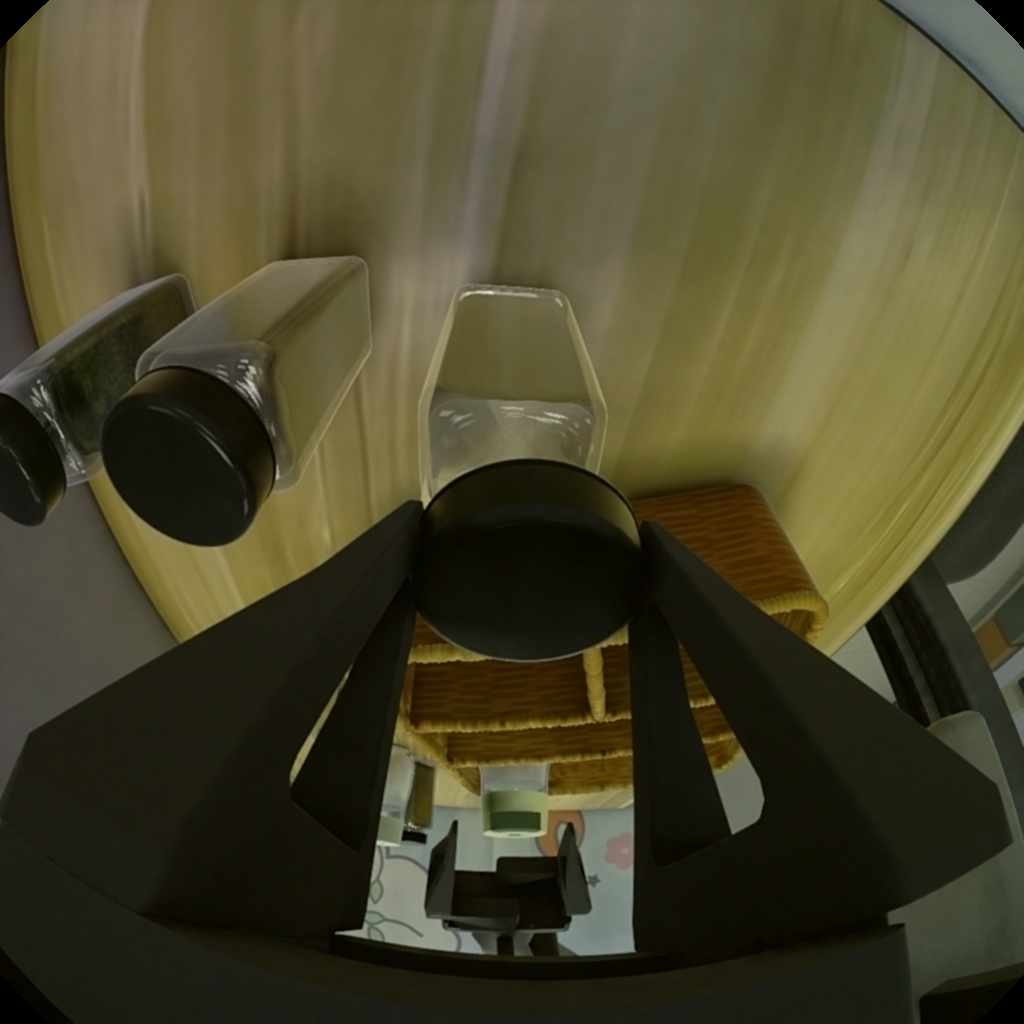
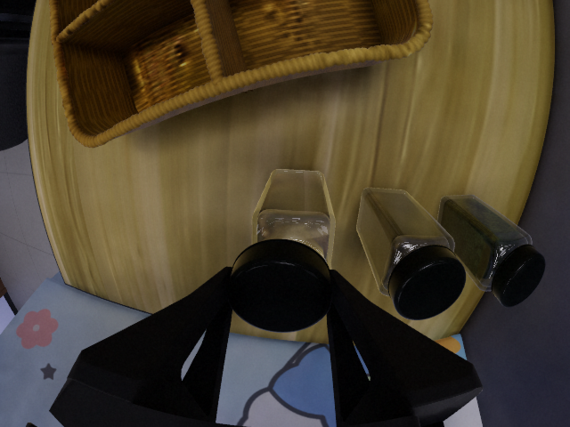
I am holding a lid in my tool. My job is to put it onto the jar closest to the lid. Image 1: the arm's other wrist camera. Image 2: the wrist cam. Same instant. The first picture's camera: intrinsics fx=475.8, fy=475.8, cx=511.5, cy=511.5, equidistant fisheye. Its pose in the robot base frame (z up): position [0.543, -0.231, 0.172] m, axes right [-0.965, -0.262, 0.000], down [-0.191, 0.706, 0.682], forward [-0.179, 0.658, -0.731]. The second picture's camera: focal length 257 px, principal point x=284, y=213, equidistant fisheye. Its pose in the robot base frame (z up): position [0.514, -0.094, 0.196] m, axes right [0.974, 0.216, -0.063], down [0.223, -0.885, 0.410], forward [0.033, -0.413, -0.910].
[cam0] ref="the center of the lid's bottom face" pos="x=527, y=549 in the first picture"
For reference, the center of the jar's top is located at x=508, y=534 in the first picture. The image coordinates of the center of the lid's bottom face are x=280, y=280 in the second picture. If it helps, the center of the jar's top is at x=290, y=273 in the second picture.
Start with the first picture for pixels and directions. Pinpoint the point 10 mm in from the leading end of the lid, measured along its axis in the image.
x=529, y=588
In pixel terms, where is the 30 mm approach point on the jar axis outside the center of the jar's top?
x=507, y=666
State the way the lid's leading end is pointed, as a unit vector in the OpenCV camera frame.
[0.00, -0.66, 0.75]
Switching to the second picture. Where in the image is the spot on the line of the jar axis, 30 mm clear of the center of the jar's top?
x=286, y=323
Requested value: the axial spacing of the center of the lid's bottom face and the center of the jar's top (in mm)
4.4 mm
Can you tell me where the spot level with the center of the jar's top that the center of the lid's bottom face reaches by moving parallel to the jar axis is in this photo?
x=281, y=274
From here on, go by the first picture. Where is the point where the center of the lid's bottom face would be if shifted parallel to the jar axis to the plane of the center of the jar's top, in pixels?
x=527, y=533
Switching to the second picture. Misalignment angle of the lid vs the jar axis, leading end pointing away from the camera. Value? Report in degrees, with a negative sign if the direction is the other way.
-2
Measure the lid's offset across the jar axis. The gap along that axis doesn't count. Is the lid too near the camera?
No
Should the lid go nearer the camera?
Yes
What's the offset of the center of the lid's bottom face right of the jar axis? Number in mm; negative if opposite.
-3.8
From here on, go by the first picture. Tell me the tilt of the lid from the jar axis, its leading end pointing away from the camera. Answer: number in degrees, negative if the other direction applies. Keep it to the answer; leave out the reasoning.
+2
